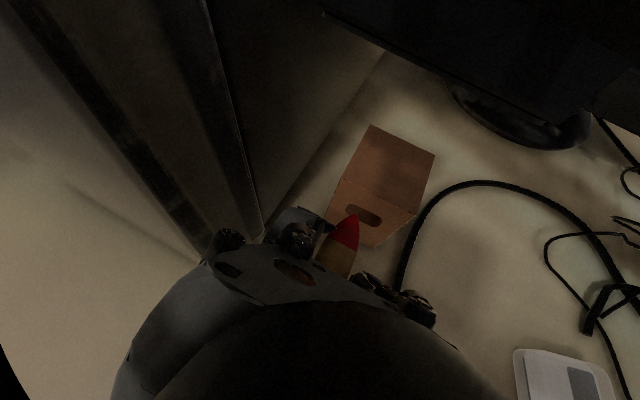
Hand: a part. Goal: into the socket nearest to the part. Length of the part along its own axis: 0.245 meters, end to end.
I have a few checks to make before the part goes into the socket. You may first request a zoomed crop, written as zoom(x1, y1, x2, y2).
zoom(260, 130, 440, 310)
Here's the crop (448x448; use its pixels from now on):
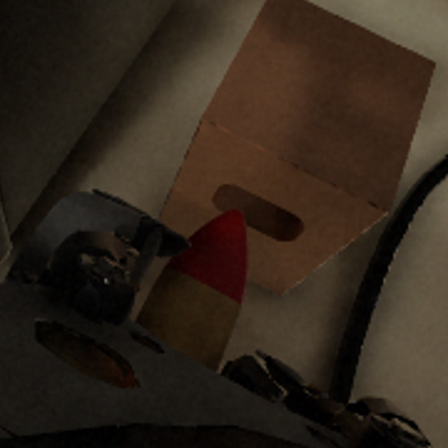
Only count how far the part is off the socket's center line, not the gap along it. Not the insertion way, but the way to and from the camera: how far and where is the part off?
19 mm too close to the camera
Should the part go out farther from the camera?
Yes
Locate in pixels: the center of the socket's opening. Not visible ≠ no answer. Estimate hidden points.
x=257, y=213
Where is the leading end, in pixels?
x=237, y=211
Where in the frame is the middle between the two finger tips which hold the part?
x=168, y=348
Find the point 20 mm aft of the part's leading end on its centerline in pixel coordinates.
x=208, y=273
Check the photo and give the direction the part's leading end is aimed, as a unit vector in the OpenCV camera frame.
[0.44, -0.81, 0.37]
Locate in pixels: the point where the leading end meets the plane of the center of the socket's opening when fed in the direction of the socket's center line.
x=252, y=177
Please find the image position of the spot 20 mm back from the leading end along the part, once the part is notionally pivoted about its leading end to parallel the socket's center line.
x=209, y=271
